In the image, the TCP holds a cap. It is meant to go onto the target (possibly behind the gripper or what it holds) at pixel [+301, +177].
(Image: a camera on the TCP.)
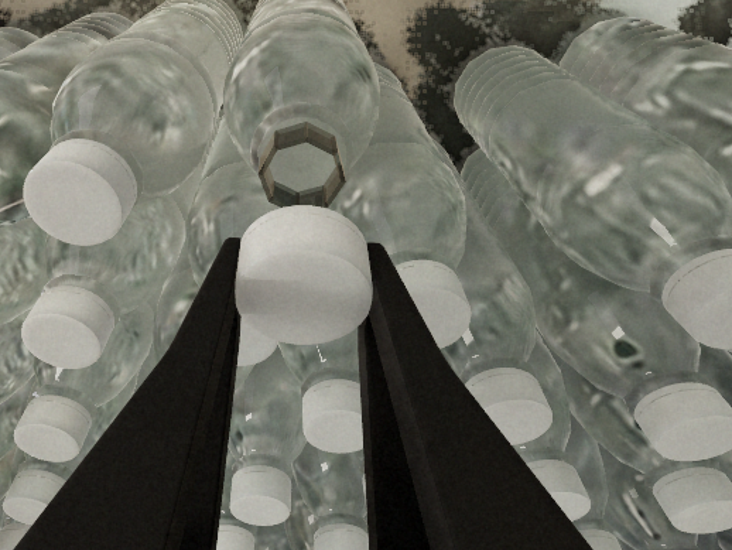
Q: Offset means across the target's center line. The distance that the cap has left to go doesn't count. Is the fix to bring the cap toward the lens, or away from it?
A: Toward the lens, 5 mm.
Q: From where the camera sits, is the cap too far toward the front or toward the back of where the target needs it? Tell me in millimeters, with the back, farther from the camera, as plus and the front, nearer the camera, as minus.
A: +5 mm
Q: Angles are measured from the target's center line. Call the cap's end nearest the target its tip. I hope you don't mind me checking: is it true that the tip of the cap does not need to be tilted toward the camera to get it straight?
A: Yes
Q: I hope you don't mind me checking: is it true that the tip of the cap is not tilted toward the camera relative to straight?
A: No
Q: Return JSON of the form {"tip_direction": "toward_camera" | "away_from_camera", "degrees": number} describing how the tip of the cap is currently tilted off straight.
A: {"tip_direction": "toward_camera", "degrees": 5}
